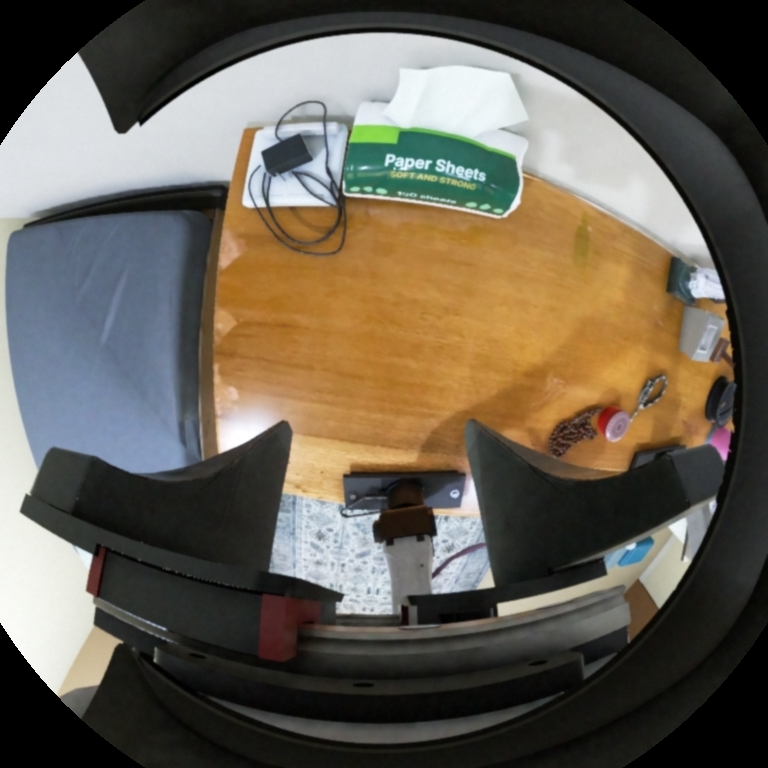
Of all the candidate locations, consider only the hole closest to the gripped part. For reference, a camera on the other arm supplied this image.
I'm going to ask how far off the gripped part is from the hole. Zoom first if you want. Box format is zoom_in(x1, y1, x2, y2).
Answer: zoom_in(668, 280, 768, 380)
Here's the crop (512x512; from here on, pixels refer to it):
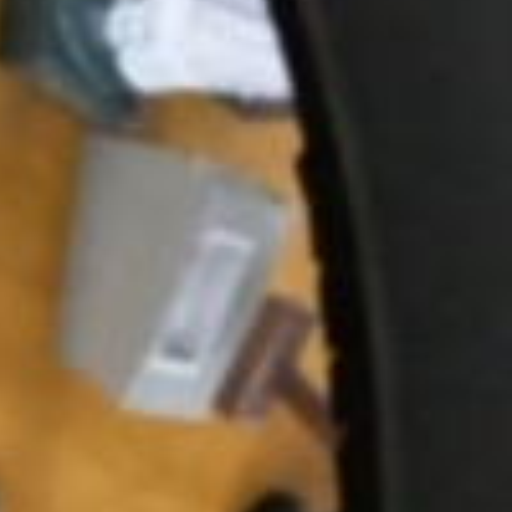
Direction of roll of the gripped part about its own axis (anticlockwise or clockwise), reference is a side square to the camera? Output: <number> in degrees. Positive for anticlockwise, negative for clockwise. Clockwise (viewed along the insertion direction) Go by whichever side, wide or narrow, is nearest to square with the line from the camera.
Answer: 16.0
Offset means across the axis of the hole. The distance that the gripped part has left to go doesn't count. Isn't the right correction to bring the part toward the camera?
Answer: Yes
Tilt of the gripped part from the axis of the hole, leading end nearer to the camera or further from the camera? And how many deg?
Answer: 4.4° nearer
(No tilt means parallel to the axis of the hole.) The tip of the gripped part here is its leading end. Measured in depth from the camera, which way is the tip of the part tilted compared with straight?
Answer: Toward the camera
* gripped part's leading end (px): [254, 349]
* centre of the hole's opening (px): [203, 304]
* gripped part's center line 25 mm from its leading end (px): [292, 389]
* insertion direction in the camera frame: [0.03, -0.62, 0.79]
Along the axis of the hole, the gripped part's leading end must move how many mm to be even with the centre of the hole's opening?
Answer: Unclear from this far: about 14 to 91 mm. A closer look would help.
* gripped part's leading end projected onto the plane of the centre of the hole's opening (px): [215, 314]
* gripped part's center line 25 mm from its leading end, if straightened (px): [292, 386]
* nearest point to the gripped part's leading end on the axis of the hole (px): [242, 340]
